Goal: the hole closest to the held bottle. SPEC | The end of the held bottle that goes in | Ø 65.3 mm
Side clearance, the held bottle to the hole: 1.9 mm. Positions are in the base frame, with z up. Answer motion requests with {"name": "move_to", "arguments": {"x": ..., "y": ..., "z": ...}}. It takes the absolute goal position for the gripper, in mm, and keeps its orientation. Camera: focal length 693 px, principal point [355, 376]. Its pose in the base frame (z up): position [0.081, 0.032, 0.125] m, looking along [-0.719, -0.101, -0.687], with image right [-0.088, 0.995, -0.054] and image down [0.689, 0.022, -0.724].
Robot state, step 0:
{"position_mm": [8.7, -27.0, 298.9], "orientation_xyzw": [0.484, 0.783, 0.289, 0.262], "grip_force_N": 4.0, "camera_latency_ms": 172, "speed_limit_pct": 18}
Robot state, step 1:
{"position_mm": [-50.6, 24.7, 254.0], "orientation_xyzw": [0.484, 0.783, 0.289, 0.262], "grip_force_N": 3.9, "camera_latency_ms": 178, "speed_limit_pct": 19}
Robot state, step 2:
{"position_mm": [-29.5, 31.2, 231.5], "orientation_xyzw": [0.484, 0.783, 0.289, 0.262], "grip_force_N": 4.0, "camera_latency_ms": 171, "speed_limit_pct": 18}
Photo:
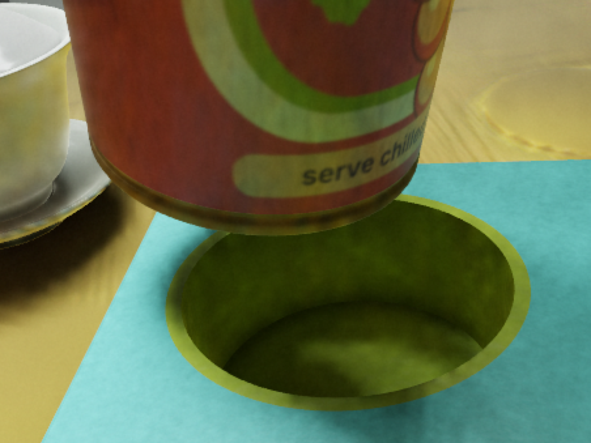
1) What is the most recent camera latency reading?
171 ms

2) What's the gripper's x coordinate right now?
-29.5
